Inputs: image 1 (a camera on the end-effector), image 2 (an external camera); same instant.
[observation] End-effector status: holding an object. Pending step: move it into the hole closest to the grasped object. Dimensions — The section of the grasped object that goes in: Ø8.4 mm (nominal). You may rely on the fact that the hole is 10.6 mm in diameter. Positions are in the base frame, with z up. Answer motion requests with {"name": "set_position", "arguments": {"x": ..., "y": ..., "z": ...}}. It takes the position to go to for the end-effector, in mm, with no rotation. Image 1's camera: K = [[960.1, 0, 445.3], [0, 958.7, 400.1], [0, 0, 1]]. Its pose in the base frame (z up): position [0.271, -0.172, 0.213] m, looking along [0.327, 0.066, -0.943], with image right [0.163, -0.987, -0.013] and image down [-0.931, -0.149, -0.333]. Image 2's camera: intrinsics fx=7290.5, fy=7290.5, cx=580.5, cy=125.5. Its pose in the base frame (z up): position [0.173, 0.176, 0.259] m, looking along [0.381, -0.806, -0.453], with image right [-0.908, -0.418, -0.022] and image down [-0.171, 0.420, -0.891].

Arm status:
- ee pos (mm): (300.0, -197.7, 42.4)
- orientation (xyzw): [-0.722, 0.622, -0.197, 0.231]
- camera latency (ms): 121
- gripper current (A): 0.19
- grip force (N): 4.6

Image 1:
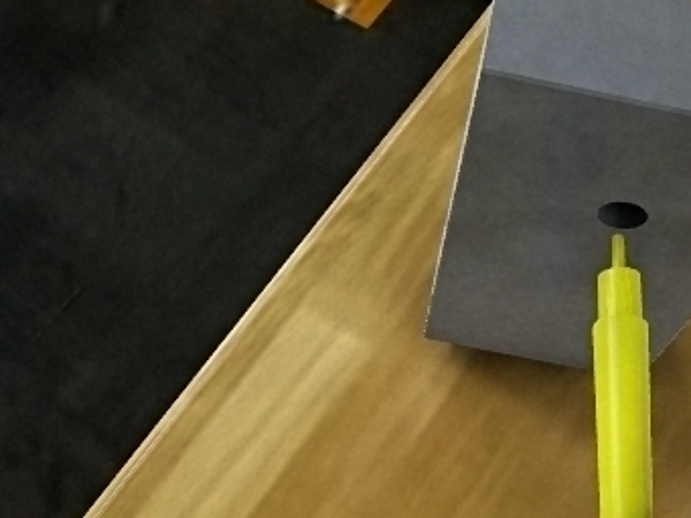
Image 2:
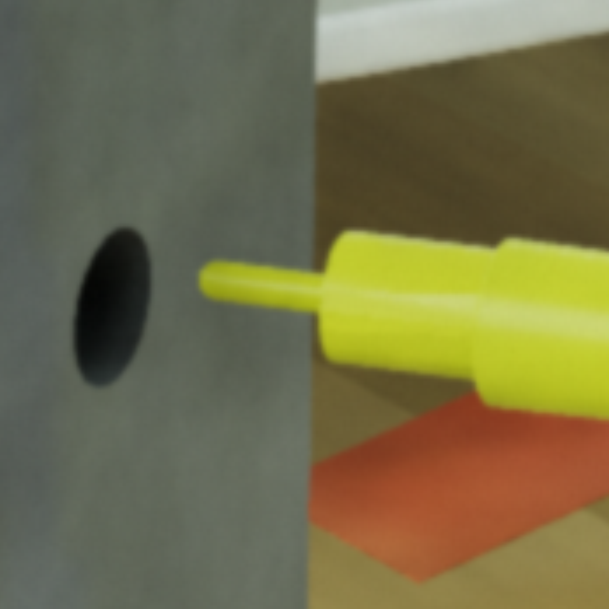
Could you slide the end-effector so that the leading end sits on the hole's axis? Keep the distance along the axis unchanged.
{"name": "set_position", "arguments": {"x": 300.0, "y": -198.6, "z": 38.4}}
